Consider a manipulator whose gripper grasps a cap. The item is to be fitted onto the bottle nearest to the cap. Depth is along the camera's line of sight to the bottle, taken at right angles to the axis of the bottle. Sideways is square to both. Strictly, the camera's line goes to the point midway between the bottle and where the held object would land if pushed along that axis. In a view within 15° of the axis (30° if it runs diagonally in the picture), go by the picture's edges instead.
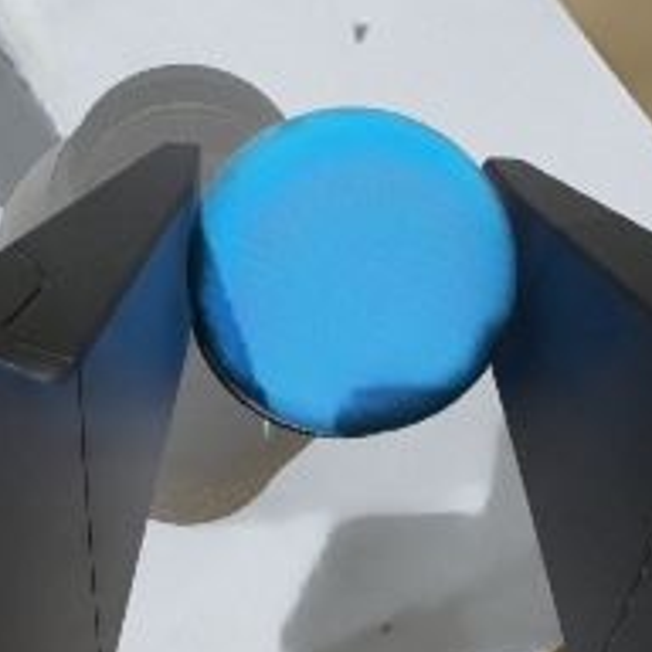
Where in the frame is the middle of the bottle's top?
(186, 168)
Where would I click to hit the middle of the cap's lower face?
(337, 288)
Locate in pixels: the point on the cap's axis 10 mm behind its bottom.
(350, 274)
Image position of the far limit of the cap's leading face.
(387, 152)
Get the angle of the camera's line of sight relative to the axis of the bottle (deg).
19
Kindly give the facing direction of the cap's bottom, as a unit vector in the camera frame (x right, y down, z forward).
[-0.05, 0.34, 0.94]
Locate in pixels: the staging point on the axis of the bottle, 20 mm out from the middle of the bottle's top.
(194, 98)
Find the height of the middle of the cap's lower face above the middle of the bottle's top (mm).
3
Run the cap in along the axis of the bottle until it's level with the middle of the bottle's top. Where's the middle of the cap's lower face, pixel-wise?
(332, 294)
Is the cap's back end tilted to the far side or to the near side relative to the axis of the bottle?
near side
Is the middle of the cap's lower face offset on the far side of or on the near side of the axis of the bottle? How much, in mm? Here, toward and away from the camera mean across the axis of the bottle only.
7 mm to the near side
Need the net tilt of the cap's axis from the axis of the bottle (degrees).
6
